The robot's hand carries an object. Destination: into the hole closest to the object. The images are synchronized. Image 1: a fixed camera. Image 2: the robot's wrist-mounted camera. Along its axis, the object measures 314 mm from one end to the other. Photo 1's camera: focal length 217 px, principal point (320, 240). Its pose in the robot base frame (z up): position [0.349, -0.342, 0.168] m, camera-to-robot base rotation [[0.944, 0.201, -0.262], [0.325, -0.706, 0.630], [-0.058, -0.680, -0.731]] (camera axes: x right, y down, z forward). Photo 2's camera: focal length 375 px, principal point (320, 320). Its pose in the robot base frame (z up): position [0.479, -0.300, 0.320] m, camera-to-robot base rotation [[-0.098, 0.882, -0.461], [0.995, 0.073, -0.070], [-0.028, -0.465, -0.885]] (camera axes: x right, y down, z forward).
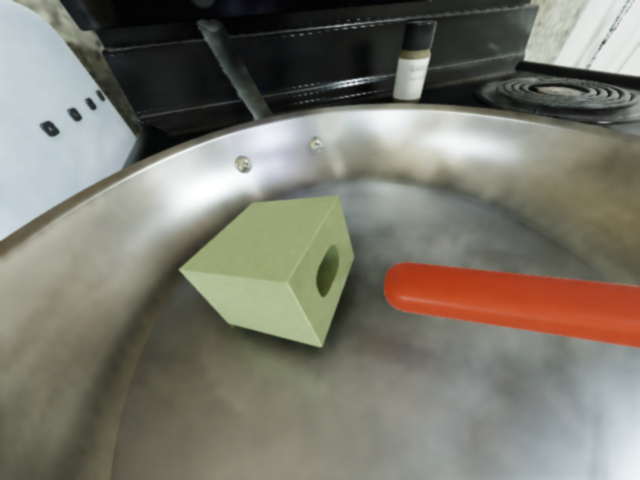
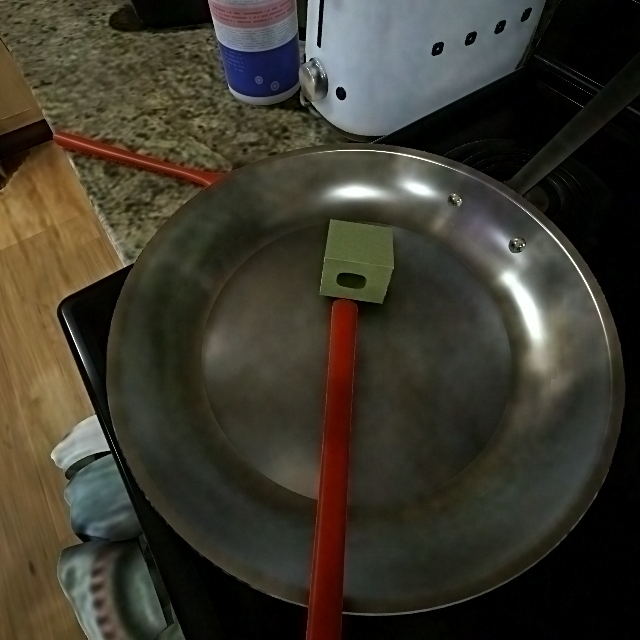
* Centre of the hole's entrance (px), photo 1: (328, 269)
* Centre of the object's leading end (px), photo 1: (385, 282)
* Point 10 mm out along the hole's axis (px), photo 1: (355, 271)
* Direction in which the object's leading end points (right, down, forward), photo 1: [-0.92, -0.06, 0.39]
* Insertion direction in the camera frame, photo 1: [-0.89, -0.01, 0.45]
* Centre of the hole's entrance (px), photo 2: (351, 280)
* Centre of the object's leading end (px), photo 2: (345, 301)
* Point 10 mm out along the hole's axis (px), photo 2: (350, 290)
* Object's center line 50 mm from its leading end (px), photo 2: (341, 366)
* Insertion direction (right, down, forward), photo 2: [0.10, -0.73, 0.68]
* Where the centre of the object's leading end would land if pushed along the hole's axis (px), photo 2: (346, 281)
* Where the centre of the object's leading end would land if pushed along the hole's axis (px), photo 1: (326, 277)

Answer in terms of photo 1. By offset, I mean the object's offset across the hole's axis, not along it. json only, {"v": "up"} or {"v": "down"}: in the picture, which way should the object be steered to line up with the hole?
{"v": "up"}

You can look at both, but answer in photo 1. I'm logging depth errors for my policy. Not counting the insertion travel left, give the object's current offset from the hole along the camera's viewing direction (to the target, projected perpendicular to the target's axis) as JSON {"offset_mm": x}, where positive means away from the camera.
{"offset_mm": -1.4}

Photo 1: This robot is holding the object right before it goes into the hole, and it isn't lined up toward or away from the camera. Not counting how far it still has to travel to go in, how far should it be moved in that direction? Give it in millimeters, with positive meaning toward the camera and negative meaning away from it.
-1.4 mm

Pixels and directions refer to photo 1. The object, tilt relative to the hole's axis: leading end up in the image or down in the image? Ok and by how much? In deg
Up, 2°

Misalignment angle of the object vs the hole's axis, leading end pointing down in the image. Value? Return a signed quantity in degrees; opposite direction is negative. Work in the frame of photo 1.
-2

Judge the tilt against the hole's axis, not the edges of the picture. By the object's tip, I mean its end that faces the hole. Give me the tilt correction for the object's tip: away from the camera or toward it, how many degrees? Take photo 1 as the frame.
Away from the camera, 4°

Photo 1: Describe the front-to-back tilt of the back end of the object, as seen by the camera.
Leaning away from the camera

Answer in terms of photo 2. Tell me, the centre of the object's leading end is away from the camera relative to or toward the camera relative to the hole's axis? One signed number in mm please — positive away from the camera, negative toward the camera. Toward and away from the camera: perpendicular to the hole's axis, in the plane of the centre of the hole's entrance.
+0.5
